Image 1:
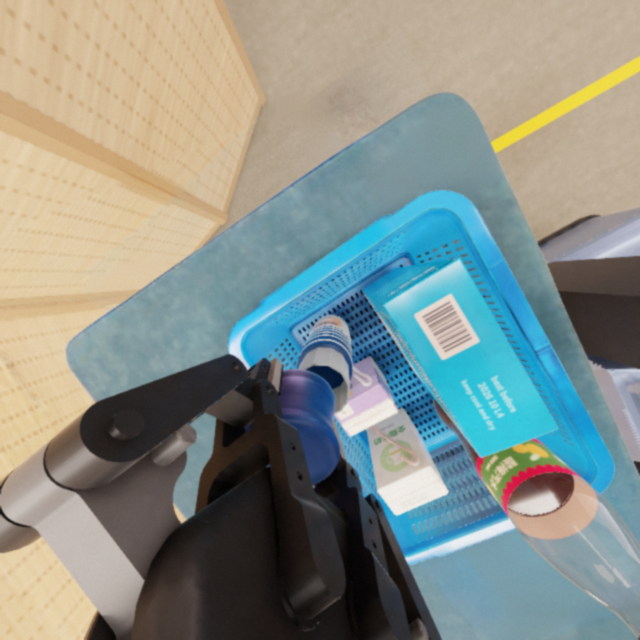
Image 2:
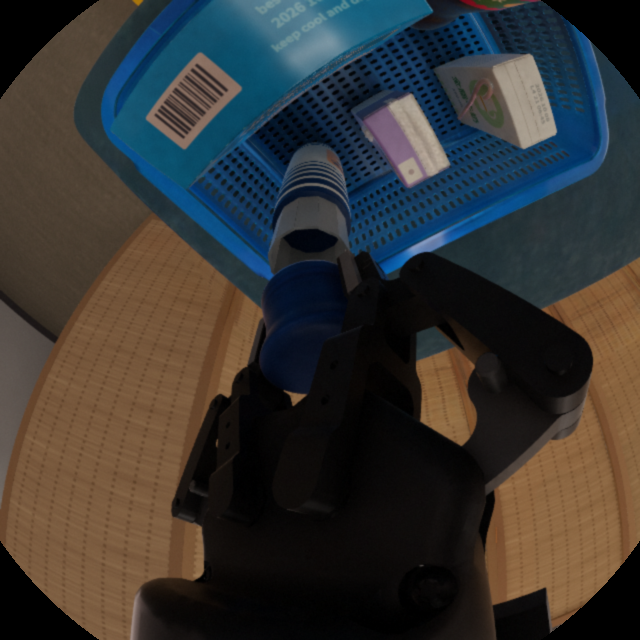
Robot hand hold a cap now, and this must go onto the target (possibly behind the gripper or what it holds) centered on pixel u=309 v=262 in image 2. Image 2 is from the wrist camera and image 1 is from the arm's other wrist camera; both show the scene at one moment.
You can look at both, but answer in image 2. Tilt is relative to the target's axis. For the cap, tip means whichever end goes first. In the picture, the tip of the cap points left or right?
left
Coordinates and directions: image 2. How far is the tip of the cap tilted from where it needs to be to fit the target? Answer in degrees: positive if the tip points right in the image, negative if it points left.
-10°
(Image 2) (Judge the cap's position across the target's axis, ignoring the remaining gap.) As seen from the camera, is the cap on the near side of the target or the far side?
far
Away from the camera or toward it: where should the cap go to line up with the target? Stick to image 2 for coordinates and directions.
Toward it
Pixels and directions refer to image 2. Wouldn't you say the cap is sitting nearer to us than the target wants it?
No
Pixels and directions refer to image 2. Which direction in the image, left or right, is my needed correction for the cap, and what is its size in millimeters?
Left, 1.4 mm
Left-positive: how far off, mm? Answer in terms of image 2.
-1.4 mm
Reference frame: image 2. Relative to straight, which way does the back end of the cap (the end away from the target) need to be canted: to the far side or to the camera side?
Far side
